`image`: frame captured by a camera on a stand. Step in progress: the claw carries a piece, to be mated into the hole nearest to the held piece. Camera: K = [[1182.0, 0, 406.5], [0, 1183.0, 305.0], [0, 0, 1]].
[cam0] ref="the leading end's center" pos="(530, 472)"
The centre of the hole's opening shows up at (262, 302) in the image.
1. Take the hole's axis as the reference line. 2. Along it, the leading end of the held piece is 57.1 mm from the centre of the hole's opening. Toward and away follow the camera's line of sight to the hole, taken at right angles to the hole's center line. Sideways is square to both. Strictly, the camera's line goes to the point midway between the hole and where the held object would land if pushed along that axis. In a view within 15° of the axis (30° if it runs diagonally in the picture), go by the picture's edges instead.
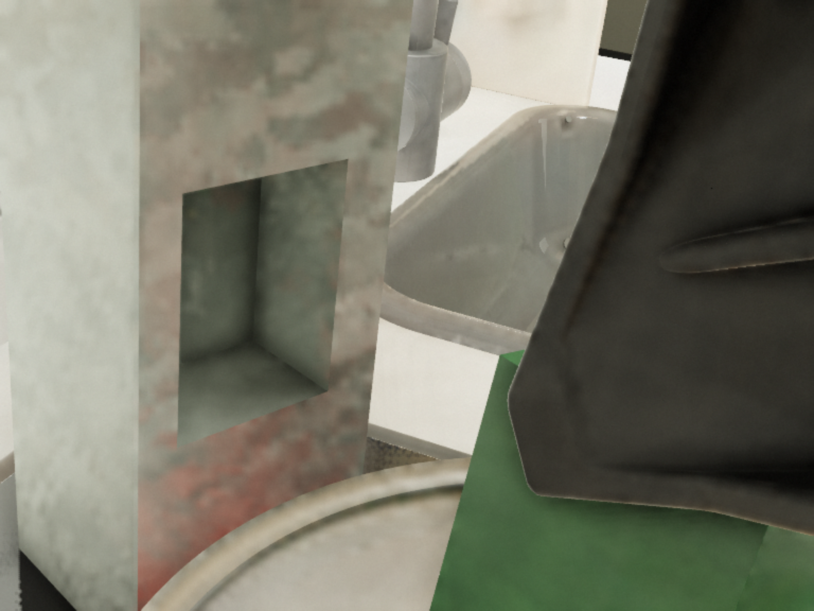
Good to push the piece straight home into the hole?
Not yet. Roll the piece 8 degrees counterclockwise, as seen from its back end. Then guide it straight in.
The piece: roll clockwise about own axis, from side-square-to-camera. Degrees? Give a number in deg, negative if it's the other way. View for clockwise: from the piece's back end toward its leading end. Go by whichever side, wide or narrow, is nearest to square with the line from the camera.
-32
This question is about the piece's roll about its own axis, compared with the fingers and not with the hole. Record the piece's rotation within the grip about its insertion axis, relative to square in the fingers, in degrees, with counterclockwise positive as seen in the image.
-7°
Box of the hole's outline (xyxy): [177, 158, 348, 447]
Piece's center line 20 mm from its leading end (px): (652, 556)
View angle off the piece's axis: 61 degrees
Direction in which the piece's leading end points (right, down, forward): [-0.67, -0.41, 0.62]
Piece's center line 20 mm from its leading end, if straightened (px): (654, 552)
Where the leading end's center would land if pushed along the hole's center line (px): (264, 302)
